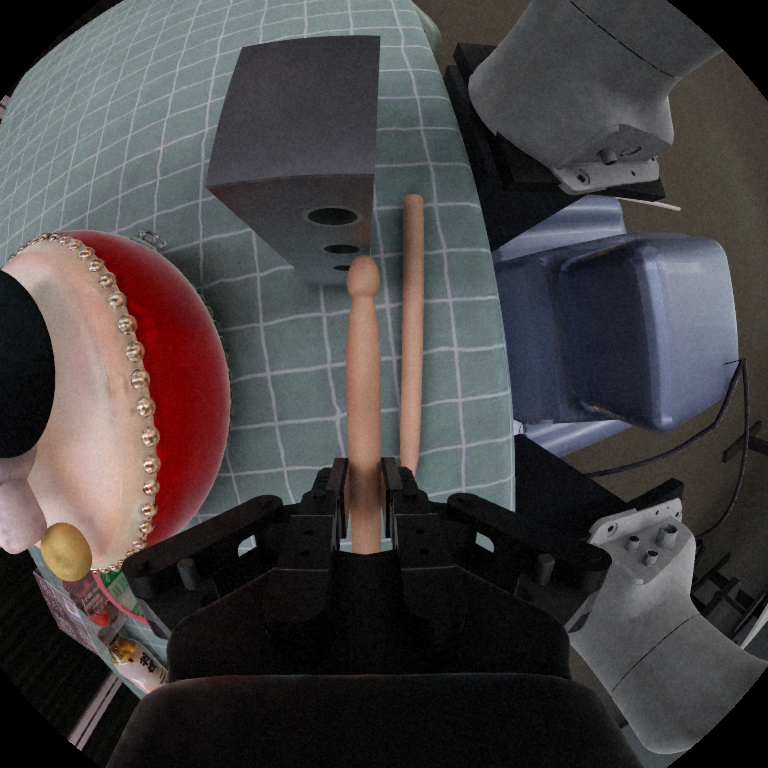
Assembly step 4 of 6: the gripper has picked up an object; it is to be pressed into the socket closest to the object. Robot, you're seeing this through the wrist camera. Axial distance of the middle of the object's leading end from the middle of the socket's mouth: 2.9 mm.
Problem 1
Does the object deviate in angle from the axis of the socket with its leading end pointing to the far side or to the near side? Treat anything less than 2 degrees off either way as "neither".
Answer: neither

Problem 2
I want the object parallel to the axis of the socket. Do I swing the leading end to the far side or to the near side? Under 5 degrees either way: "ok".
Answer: ok

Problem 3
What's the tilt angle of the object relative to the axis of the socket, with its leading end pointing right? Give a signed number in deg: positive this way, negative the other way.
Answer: -1

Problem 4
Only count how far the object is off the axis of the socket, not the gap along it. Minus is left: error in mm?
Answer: 9.5 mm

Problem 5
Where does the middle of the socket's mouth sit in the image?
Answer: [341, 249]

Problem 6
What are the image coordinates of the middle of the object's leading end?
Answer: [363, 255]

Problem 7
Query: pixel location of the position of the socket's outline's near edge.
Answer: [341, 244]

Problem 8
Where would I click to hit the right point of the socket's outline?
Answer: [360, 249]

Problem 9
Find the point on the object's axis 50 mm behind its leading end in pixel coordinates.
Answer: [363, 370]

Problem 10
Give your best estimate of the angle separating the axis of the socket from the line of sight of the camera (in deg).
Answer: 75 degrees

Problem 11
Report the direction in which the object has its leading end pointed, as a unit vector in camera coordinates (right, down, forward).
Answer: [0.00, -0.99, -0.15]

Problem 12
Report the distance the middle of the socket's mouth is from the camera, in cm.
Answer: 14.7 cm

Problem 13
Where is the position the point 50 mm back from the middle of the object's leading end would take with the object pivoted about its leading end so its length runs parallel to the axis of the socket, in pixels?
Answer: [361, 370]

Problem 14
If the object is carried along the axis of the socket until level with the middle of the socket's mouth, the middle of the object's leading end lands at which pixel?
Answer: [363, 249]
